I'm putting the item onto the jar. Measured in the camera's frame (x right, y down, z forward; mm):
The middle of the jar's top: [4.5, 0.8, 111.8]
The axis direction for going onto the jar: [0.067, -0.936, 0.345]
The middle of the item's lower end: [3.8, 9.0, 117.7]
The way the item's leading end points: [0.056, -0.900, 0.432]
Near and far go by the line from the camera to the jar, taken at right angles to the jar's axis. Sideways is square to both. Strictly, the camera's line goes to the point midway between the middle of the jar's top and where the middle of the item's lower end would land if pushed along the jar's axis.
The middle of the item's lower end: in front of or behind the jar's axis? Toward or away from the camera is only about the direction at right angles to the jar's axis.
behind
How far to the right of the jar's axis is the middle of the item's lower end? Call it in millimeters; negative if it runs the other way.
-0.4
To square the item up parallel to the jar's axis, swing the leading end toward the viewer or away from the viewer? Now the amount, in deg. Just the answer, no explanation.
toward, 5°
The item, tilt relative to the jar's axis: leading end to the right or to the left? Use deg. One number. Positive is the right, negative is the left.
-1
